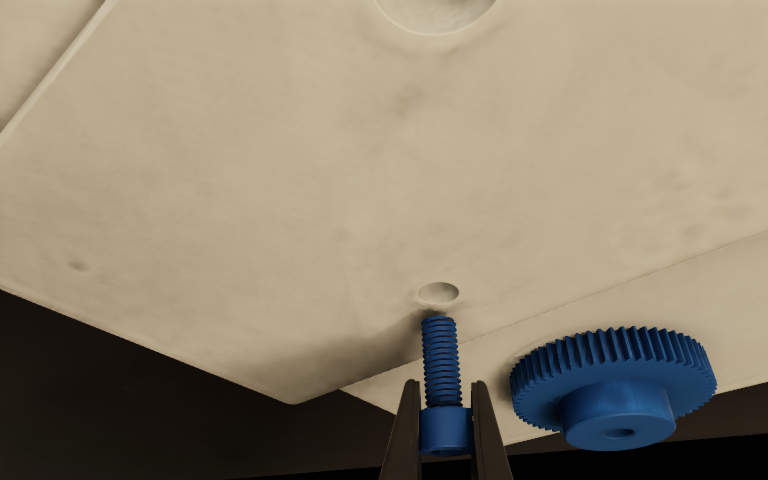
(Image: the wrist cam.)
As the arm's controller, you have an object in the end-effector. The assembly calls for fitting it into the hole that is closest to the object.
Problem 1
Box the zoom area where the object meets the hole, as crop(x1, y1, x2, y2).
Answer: crop(250, 200, 510, 460)
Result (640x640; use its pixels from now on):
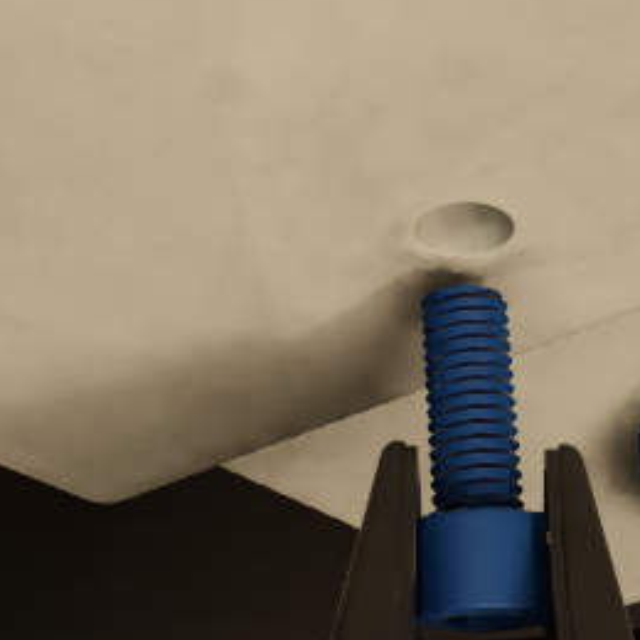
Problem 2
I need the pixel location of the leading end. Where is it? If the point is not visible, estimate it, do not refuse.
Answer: (464, 300)
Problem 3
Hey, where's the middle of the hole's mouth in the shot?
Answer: (464, 231)
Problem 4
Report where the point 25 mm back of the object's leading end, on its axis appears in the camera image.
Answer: (483, 577)
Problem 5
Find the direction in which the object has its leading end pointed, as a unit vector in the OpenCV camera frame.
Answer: [-0.02, -0.88, 0.48]
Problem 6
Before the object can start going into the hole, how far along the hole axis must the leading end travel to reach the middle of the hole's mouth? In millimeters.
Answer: 3.2 mm
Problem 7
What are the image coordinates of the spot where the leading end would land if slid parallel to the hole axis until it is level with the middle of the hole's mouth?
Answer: (462, 271)
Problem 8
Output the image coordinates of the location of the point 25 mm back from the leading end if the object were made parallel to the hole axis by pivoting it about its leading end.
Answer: (478, 564)
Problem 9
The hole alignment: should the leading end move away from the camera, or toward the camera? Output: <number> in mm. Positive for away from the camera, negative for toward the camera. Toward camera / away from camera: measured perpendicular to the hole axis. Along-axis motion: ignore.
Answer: -7.1
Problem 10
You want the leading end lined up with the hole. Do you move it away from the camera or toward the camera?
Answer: Toward
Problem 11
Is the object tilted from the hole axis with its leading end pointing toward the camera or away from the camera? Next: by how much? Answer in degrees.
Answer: Toward, 9.5 degrees
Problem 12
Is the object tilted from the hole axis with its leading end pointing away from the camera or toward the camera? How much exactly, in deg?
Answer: Toward, 9.5 degrees
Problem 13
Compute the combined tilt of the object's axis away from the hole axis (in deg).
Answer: 9.5 degrees
